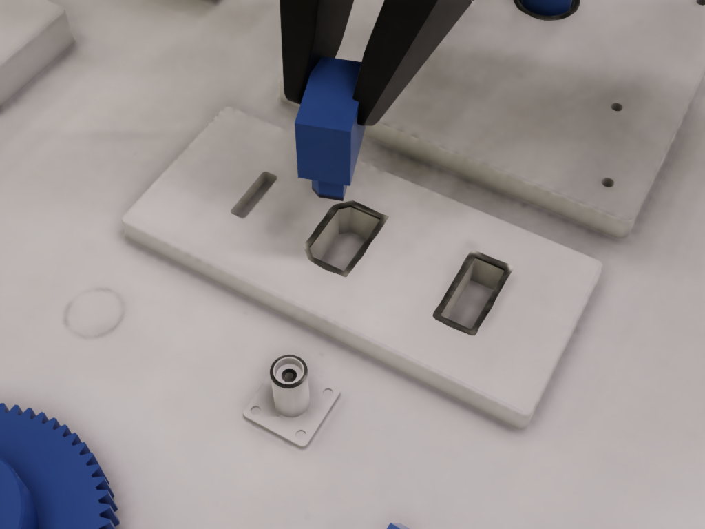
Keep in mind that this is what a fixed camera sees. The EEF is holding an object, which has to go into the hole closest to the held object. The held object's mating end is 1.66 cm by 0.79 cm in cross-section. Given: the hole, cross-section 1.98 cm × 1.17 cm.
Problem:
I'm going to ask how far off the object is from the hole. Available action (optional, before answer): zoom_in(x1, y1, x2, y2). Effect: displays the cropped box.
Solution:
zoom_in(190, 70, 490, 370)
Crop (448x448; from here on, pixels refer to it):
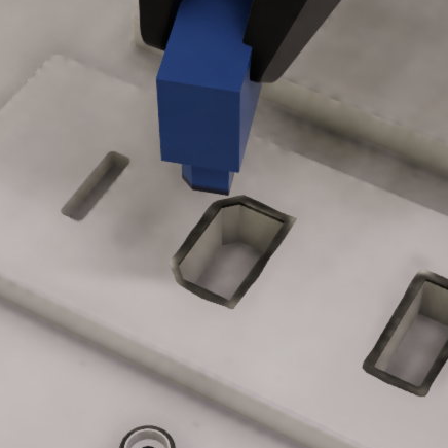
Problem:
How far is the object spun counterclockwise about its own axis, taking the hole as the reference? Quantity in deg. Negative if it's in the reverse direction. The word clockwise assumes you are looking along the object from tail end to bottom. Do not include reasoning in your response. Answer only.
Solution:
18
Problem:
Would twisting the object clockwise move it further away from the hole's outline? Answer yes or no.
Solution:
No
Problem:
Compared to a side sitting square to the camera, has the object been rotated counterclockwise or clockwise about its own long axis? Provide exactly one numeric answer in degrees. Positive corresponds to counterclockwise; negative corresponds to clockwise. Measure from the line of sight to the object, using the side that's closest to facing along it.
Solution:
-12
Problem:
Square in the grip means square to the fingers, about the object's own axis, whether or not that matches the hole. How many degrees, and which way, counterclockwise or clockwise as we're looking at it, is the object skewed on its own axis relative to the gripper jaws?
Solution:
14 degrees counterclockwise
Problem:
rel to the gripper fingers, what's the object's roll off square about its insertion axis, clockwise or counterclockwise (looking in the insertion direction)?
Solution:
counterclockwise
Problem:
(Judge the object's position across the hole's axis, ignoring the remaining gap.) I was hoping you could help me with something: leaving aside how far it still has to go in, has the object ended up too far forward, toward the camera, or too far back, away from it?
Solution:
back
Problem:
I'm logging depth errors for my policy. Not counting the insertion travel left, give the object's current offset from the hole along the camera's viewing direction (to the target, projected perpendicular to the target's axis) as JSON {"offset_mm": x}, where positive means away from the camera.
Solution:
{"offset_mm": 1}
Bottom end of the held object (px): (214, 152)
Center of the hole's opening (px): (228, 247)
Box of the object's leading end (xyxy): [183, 113, 247, 195]
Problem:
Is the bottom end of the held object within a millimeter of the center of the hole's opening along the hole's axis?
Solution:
No
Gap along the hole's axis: 23 mm
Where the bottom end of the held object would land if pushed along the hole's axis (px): (216, 242)
